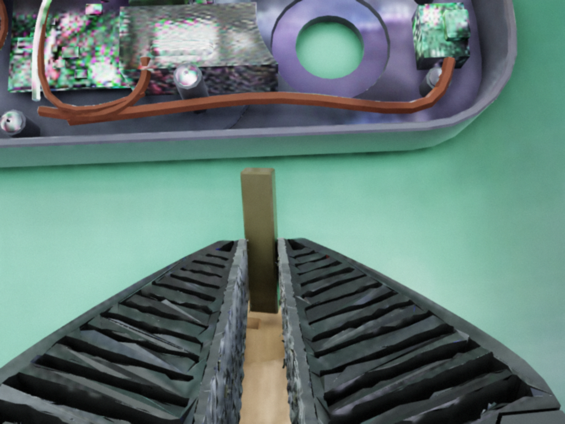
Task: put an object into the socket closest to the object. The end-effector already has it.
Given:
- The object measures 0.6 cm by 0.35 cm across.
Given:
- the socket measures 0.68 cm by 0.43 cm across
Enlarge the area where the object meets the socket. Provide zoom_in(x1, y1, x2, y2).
zoom_in(180, 140, 370, 330)
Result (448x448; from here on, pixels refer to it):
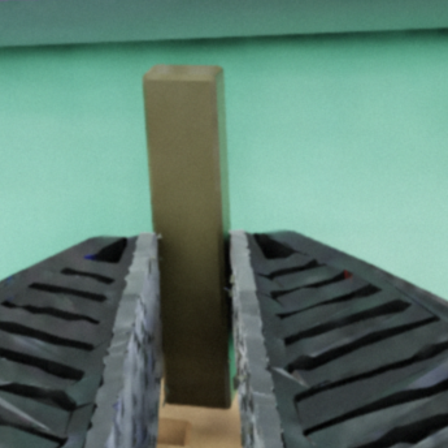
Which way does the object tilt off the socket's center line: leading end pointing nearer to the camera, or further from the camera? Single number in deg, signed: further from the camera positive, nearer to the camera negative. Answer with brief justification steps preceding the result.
If it were straight, the object would be seen about 60° from end-on
It's seen about 59° from end-on
Its tail end leans 60 - 59 = 1° nearer to the camera, so its leading end points further from the camera
Answer: 1
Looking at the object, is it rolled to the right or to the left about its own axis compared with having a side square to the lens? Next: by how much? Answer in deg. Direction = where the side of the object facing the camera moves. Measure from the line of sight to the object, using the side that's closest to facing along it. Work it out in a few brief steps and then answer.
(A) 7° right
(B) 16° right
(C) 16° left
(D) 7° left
Across its leading end, its midline runs from (168, 396) to (234, 402)
Square to the camera, that would run from (167, 401) to (235, 397)
So it's rolled about 16° to the left
Answer: C
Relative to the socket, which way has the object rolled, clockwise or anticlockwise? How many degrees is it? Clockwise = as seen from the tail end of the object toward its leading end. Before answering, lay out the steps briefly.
Across its leading end, its midline runs from (168, 396) to (234, 402)
Matched to the socket, that would run from (167, 400) to (235, 398)
So it's rolled about 11° clockwise
Answer: Clockwise, 11°
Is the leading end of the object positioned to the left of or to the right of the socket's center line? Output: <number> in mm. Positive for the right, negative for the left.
4.0
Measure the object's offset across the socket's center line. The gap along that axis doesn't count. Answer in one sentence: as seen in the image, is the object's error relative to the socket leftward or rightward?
Its error is rightward.
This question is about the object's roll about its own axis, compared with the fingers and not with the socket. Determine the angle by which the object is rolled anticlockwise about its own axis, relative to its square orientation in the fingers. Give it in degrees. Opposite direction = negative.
-14
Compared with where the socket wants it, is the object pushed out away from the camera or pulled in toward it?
Pushed out
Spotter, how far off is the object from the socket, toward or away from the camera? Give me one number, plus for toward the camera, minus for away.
-0.8 mm
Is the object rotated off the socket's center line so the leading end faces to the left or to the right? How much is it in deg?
Right, 9°
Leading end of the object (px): (201, 399)
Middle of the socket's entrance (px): (152, 429)
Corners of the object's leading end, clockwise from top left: (174, 386), (239, 391), (230, 412), (163, 407)
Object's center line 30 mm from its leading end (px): (182, 69)
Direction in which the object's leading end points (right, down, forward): [0.04, 0.94, 0.35]
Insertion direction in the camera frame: [-0.11, 0.94, 0.32]
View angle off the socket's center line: 58°
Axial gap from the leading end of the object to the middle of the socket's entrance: 3.1 mm
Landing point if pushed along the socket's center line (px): (198, 429)
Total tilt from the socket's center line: 9°
